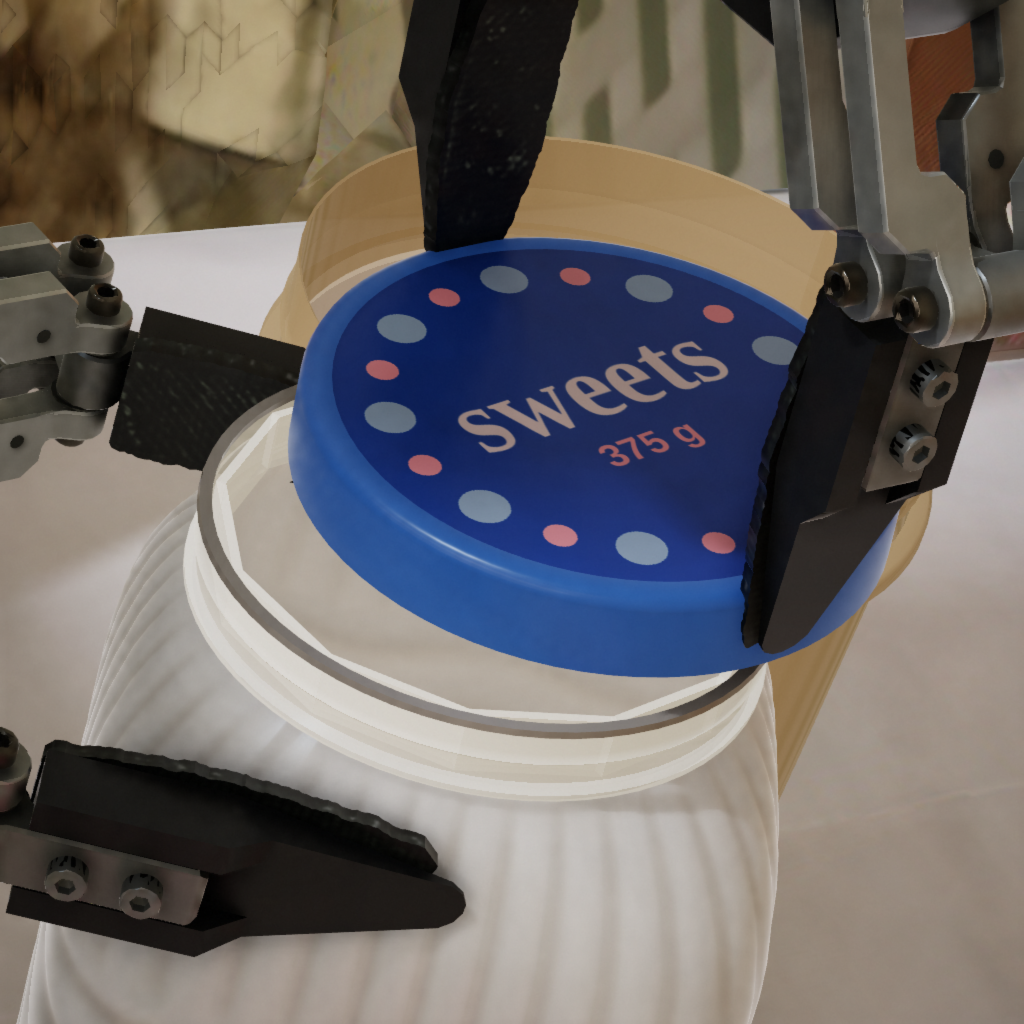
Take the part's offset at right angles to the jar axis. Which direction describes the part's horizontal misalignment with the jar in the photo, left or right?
Right
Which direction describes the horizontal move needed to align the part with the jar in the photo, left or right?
Left
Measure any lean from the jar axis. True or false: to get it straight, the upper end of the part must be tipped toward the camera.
False
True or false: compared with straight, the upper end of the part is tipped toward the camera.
True
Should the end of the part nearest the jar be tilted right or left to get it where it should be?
left
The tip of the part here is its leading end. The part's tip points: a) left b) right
b
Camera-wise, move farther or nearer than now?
Nearer
